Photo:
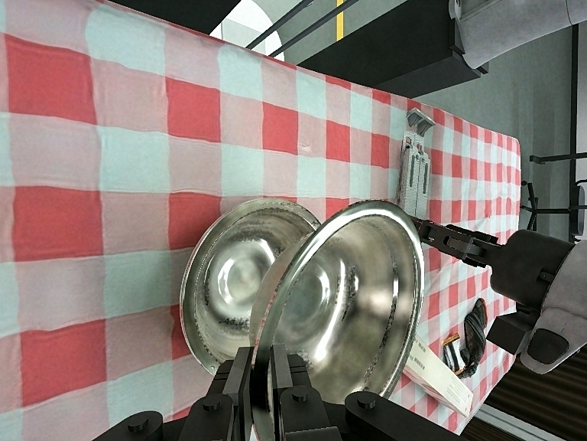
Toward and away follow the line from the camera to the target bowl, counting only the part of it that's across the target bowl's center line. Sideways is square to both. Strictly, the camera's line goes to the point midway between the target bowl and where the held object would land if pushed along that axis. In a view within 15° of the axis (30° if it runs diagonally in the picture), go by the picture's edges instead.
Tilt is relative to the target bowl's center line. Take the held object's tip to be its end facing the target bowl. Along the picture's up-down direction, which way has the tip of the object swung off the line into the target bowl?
Upward

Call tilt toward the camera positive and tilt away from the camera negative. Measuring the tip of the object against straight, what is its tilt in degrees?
+5°

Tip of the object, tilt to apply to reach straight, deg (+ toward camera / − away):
-5°

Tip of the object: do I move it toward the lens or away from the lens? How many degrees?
Away from the lens, 5°

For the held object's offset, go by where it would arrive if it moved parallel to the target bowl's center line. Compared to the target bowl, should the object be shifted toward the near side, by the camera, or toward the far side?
Toward the far side, 6.6 mm.
